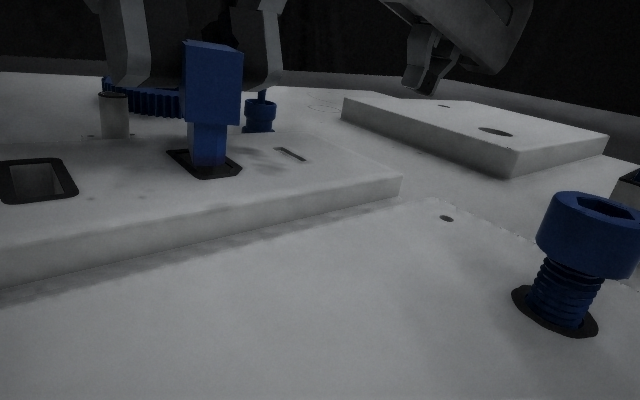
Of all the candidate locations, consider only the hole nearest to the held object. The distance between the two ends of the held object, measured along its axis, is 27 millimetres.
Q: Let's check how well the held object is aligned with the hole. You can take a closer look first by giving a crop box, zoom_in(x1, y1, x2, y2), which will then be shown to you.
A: zoom_in(90, 10, 300, 220)
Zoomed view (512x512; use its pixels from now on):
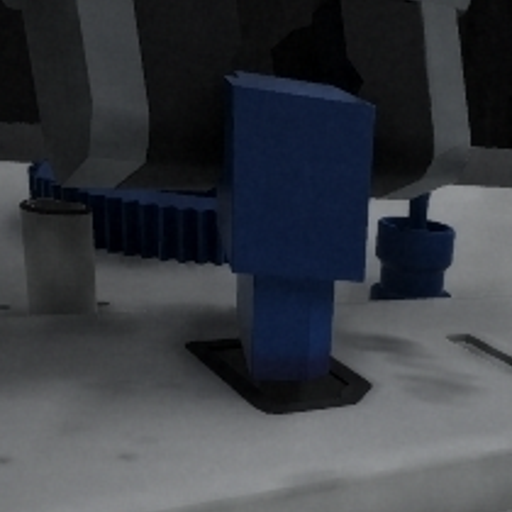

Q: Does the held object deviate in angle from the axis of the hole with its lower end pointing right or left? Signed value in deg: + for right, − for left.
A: -0.2

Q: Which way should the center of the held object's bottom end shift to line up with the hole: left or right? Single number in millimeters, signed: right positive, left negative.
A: 0.2

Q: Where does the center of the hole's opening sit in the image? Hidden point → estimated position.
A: [283, 369]

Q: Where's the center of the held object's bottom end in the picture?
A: [282, 351]

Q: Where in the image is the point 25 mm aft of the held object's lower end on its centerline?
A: [290, 106]

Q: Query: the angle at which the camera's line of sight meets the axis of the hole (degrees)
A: 70.5°

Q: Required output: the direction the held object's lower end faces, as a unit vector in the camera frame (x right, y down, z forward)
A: [-0.16, 0.90, 0.40]

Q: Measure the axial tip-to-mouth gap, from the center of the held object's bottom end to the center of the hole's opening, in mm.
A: 2.2 mm

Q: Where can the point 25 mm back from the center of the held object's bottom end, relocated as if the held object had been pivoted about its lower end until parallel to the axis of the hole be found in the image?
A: [289, 106]

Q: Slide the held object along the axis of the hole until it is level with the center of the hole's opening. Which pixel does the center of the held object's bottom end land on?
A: [281, 371]
